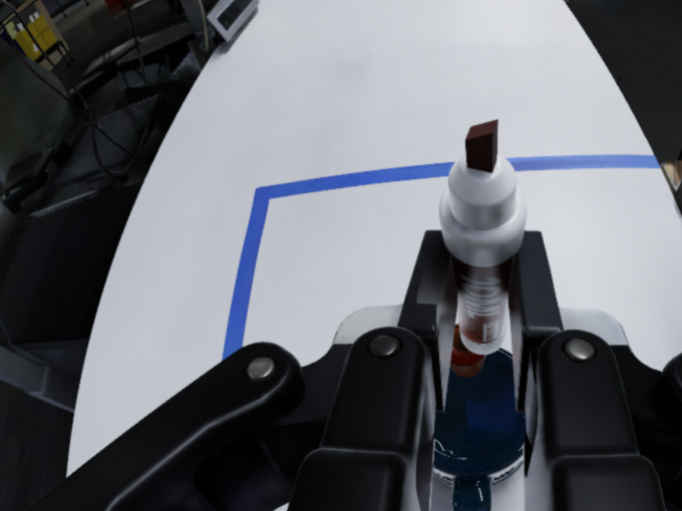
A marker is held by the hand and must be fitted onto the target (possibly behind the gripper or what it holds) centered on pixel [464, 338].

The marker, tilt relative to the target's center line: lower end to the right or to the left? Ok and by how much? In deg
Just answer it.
0 degrees

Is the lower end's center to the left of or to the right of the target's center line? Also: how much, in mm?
Right, 8 mm

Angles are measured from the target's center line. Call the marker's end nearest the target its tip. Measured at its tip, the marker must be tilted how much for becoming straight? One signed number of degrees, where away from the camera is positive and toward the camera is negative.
-7°

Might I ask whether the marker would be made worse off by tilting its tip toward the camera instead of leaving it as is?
No

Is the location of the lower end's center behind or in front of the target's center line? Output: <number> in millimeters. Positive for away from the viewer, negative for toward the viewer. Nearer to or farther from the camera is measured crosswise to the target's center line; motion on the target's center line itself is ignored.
2

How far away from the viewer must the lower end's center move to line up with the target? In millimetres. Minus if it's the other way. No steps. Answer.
-2
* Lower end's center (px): (483, 332)
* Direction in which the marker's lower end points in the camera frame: [0.08, 0.35, 0.93]
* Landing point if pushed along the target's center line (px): (483, 333)
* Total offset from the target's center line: 8 mm
